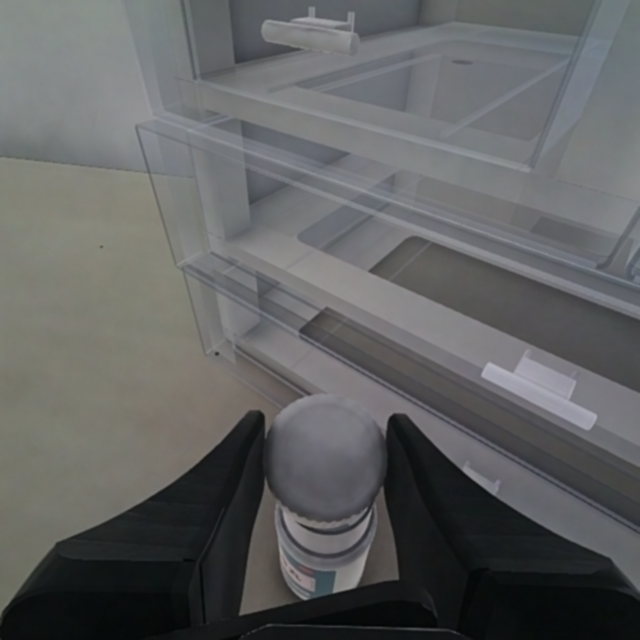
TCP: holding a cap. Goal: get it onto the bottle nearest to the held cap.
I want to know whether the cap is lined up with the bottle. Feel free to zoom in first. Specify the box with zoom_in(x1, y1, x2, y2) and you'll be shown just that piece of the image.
zoom_in(250, 360, 450, 560)
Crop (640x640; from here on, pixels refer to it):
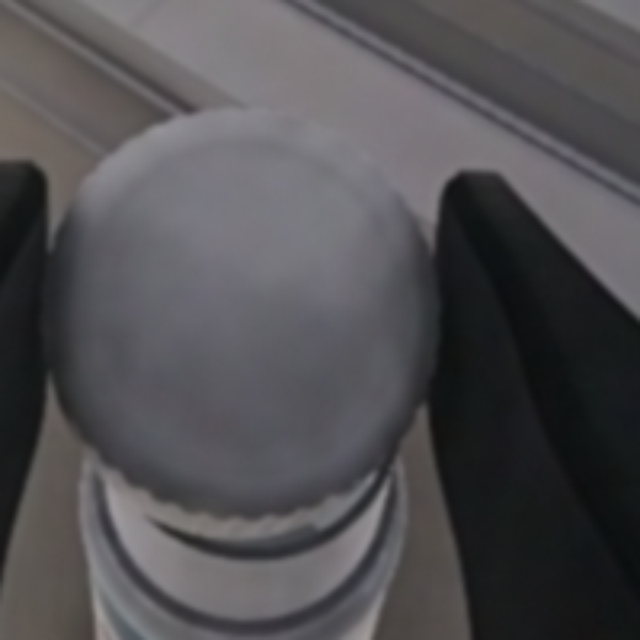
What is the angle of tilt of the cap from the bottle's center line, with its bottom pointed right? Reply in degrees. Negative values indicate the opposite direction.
-2
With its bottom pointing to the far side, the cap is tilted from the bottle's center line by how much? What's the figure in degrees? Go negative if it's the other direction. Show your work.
Bottom at (232, 340)
10 mm back along its center line: (237, 316)
If it were straight, that would be at (236, 288)
The difference has a component of 25.5 px to the near side
At about 9.82 px/mm, that's 25.5 / 9.82 = 2.6 mm
Its back end leans asin(2.6 / 10) = 15° that way, so its bottom points to the far side
Answer: 15
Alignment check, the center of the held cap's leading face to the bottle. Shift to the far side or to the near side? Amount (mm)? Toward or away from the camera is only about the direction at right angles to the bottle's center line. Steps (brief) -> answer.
Bottom at (232, 340), bottle at (251, 400)
Gap along the axis ≈ 7.1 mm
Pushed straight on, it lands at (230, 373)
Its miss has a component of 24.4 px to the far side
Scale that way ≈ 9.44 px/mm
Offset = 24.4 / 9.44 = 2.6 mm
Answer: Near side, 2.6 mm
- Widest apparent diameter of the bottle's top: 304 px
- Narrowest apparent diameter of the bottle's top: 293 px
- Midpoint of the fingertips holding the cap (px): (240, 248)
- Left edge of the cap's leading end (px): (55, 322)
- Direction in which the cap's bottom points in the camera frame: [-0.04, 0.53, 0.85]
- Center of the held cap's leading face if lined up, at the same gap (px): (254, 367)
